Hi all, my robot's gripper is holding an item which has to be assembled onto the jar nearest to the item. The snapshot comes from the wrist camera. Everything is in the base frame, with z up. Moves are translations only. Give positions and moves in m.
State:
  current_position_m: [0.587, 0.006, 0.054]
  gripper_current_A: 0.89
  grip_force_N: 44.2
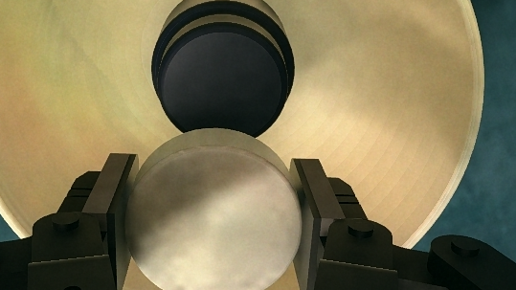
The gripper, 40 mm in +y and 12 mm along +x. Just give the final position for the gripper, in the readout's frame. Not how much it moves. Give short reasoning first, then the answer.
Now at [0.587, 0.006, 0.054]
Move by [0.012, 0.040, 0.000]
x: 0.587 + 0.012 = 0.599
y: 0.006 + 0.040 = 0.046
z: 0.054 + 0.000 = 0.054
So: [0.599, 0.046, 0.054]
